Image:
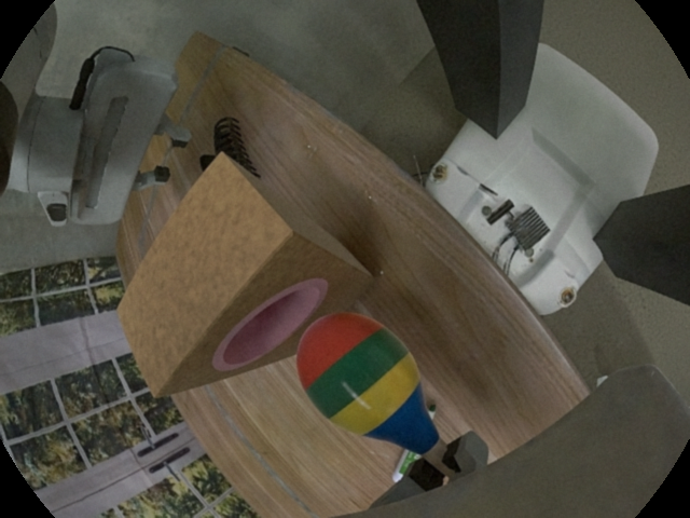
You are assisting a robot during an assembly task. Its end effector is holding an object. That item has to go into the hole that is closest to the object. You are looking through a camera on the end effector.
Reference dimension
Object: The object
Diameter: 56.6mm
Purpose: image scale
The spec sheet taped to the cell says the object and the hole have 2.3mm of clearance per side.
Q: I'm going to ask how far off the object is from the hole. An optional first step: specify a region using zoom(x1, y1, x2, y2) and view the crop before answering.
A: zoom(140, 150, 490, 500)
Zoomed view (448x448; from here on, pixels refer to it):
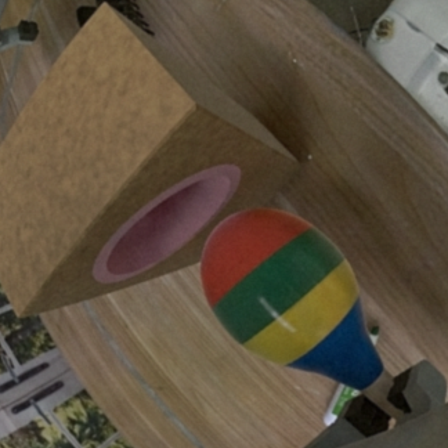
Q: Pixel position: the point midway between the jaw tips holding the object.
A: (396, 388)
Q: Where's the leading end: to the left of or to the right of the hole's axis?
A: right
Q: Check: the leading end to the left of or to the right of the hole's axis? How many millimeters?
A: right, 18 mm
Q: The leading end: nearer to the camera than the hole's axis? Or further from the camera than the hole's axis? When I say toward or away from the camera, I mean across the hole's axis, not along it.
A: further
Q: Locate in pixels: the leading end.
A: (222, 223)
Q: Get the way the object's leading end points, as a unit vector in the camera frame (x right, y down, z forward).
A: [-0.66, -0.65, 0.37]
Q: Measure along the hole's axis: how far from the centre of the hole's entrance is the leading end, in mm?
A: 9 mm
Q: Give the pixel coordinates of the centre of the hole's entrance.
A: (171, 228)
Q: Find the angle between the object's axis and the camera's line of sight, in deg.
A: 74°
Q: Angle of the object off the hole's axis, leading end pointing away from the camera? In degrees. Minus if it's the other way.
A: 4
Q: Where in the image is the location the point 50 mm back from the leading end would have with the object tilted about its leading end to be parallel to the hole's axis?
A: (301, 309)
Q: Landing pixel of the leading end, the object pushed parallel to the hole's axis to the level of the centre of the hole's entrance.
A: (210, 208)
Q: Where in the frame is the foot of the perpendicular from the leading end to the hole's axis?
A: (184, 245)
